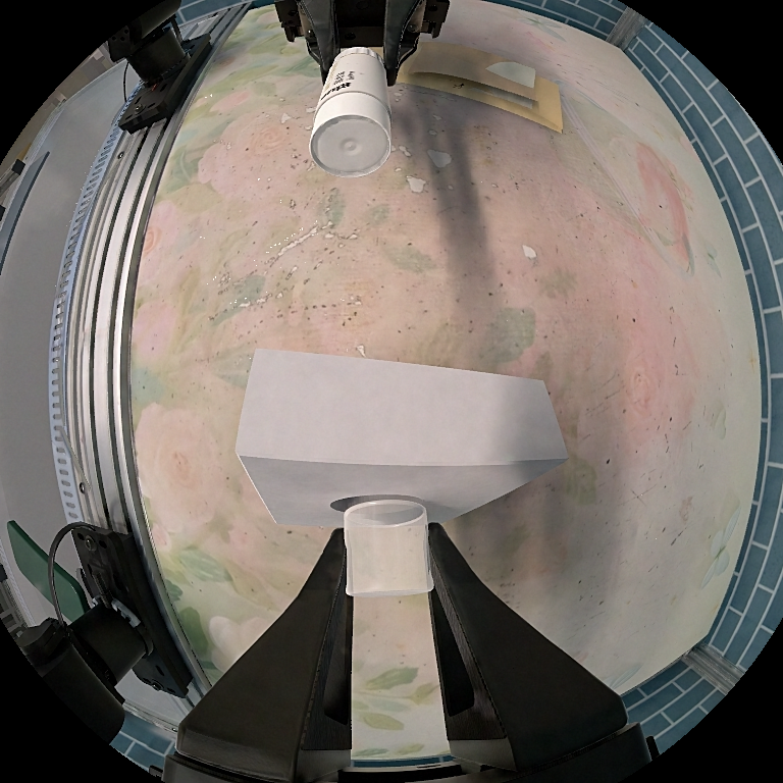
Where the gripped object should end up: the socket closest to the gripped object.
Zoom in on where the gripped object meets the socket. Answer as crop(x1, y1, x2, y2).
crop(300, 450, 480, 630)
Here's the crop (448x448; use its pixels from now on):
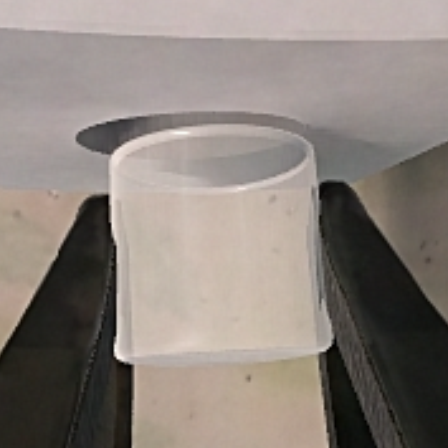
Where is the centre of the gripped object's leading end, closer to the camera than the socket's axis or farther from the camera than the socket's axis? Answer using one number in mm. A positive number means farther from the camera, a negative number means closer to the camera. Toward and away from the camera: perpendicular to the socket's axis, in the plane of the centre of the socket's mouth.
2.5
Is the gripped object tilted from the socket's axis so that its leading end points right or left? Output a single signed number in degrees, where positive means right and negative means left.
0
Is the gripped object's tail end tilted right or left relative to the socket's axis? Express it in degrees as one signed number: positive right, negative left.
0
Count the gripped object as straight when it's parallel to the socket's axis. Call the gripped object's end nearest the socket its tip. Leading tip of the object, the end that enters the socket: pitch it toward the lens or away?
Toward the lens
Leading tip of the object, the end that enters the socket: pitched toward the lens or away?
Away
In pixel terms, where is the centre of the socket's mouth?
(190, 138)
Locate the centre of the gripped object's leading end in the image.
(212, 160)
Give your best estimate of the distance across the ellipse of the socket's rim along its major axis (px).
231 px
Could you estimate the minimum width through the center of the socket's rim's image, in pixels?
47 px
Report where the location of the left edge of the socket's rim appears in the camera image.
(76, 142)
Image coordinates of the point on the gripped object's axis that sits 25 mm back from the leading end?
(224, 355)
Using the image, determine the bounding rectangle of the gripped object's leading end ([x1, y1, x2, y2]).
[110, 123, 313, 188]
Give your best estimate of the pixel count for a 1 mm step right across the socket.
8.1
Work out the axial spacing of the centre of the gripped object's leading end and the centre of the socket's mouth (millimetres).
2.4 mm
